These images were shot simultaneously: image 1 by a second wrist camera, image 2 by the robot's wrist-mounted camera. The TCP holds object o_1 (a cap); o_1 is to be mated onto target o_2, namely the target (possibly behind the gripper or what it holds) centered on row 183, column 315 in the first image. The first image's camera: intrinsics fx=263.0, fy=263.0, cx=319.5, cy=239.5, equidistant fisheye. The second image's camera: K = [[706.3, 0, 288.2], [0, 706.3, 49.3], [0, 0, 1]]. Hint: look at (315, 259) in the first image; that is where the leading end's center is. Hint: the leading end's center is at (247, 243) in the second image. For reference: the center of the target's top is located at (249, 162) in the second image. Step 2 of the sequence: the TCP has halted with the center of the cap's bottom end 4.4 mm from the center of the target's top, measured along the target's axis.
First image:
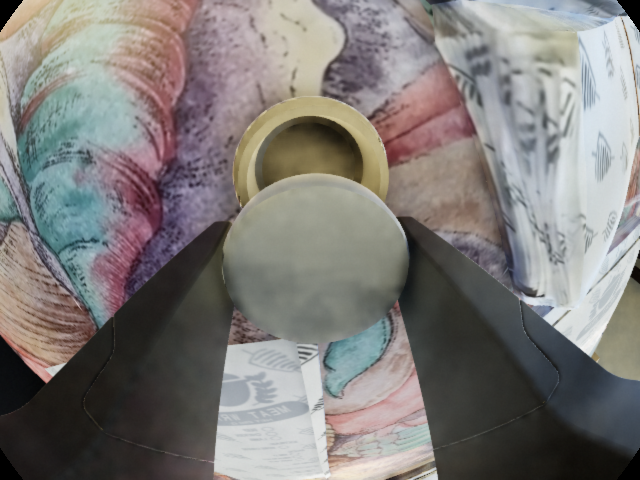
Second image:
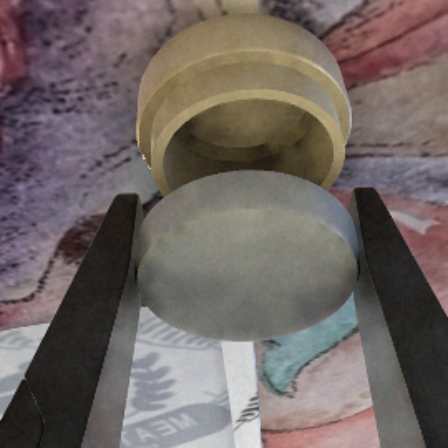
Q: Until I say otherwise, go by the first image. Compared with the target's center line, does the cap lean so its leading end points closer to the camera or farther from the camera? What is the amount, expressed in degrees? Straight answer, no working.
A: farther, 1 degree
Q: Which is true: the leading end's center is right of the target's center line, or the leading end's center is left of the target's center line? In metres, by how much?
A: left, 0.0042 m
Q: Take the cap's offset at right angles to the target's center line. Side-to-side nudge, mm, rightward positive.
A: 4.2 mm
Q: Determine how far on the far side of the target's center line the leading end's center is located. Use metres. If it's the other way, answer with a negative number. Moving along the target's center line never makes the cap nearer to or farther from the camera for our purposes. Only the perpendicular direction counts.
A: 0.0158
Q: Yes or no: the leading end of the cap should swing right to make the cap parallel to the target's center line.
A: no
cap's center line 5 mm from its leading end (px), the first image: (316, 271)
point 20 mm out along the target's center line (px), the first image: (328, 217)
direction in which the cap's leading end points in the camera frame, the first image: [-0.06, -0.44, 0.90]
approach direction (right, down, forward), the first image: [-0.12, -0.44, 0.89]
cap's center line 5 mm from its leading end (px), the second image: (248, 266)
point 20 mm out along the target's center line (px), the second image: (259, 260)
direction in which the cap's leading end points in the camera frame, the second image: [-0.06, -0.61, 0.79]
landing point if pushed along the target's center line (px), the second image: (245, 223)
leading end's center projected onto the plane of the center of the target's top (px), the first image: (313, 250)
